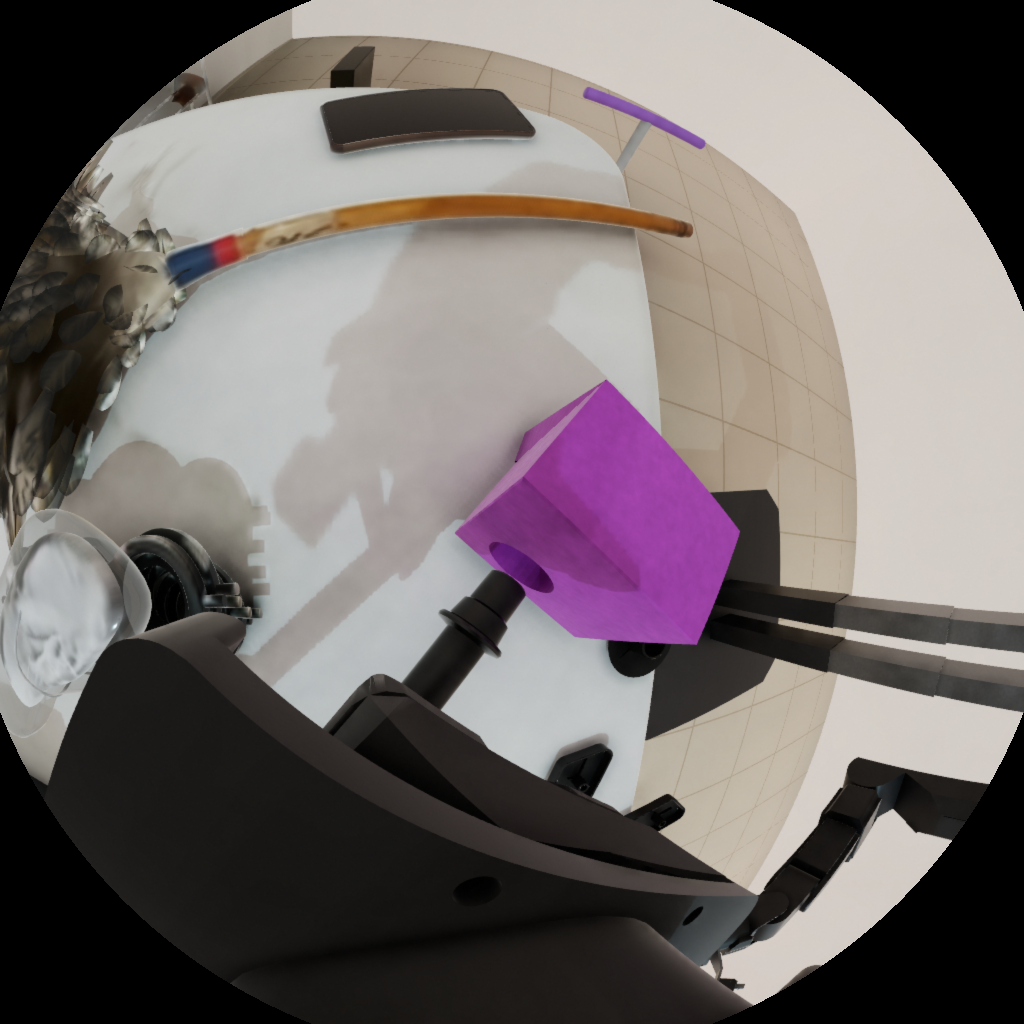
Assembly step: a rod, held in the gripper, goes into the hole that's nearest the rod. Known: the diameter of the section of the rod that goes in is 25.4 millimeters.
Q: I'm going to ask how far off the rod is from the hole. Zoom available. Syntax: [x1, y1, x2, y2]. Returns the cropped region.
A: [320, 430, 650, 760]
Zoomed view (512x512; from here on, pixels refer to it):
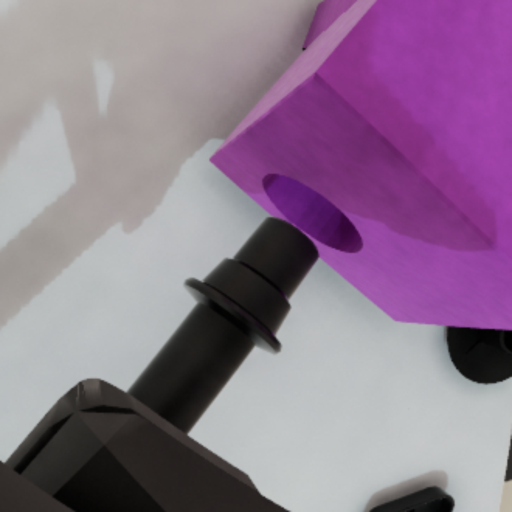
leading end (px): (292,236)
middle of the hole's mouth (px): (311,215)
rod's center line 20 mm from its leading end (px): (239,307)
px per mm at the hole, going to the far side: 1.3
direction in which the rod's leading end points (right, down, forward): [0.57, -0.70, 0.42]
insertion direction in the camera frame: [0.57, -0.70, 0.42]
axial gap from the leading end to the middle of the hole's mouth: 13 mm
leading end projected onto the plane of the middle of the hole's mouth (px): (324,194)
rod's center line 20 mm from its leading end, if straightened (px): (239,306)
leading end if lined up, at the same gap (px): (283,252)
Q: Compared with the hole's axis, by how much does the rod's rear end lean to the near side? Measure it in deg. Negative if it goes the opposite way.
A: 0
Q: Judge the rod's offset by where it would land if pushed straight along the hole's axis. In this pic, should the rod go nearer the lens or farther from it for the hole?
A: Farther
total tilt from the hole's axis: 0°
